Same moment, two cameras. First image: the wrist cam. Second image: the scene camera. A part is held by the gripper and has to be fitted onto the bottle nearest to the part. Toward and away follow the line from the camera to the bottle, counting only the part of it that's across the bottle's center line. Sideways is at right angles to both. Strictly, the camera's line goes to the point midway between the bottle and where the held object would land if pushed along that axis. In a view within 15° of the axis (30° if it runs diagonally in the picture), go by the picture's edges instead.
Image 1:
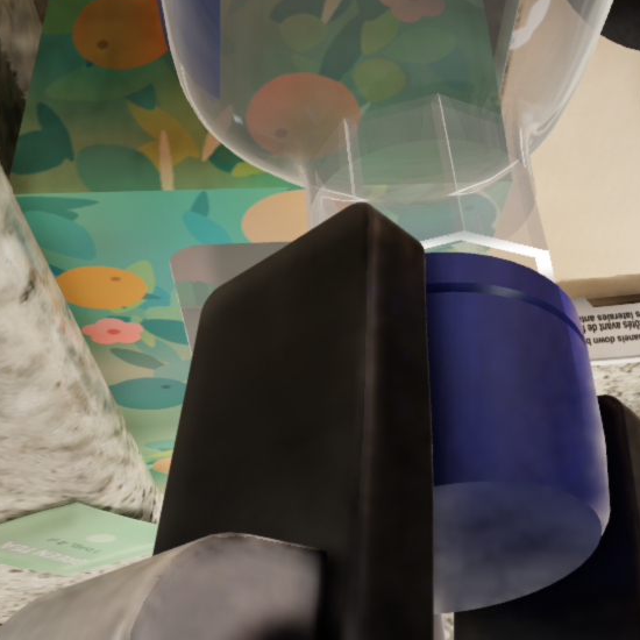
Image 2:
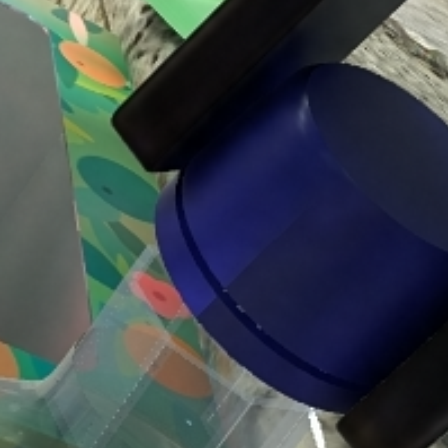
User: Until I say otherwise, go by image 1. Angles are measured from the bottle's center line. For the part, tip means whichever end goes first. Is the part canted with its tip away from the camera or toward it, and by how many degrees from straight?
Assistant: Tip away from the camera, 12°
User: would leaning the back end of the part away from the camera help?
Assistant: yes
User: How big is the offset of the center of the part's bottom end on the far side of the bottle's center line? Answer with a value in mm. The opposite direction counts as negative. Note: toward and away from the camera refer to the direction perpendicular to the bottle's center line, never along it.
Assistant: 0.5
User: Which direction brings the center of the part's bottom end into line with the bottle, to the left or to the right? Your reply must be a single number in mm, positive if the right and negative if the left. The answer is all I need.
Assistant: 2.2
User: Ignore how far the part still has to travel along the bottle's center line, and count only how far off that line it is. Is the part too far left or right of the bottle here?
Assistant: left
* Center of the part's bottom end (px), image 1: (424, 353)
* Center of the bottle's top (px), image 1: (438, 301)
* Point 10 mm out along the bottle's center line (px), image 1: (453, 390)
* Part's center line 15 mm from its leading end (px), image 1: (444, 486)
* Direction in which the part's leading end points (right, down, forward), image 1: [-0.12, -0.73, 0.68]
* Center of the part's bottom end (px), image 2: (275, 291)
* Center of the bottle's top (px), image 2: (232, 326)
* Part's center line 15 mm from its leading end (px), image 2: (366, 199)
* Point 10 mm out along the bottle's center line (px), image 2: (285, 254)
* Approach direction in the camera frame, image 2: [-0.51, 0.78, 0.36]
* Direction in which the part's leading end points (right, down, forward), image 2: [-0.56, 0.65, 0.51]
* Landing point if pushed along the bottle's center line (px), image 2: (247, 328)
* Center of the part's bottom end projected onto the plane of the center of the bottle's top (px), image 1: (417, 307)
